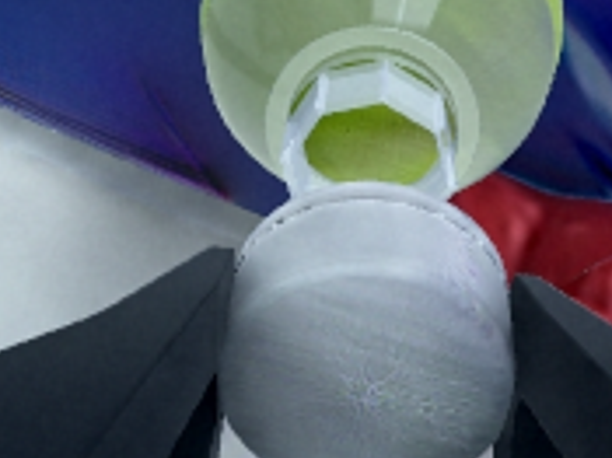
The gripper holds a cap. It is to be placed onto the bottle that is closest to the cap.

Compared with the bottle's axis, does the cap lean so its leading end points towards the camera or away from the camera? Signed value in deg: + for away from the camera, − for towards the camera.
-1
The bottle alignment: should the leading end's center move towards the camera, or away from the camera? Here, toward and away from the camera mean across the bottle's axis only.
away
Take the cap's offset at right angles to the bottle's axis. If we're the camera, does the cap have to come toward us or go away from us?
away from us
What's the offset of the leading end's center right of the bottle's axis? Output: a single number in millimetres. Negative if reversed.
0.6
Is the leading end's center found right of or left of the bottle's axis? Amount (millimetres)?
0.6 mm right
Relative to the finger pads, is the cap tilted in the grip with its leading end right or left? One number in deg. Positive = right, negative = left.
1
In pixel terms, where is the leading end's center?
x=369, y=302
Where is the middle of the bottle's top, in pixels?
x=369, y=174
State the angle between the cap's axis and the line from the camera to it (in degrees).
35
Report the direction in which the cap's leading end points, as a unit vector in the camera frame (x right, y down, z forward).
[0.00, -0.56, 0.83]
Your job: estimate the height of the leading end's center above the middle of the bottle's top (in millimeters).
34.3
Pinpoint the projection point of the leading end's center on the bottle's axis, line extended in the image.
x=363, y=318
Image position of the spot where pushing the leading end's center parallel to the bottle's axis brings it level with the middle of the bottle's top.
x=375, y=160
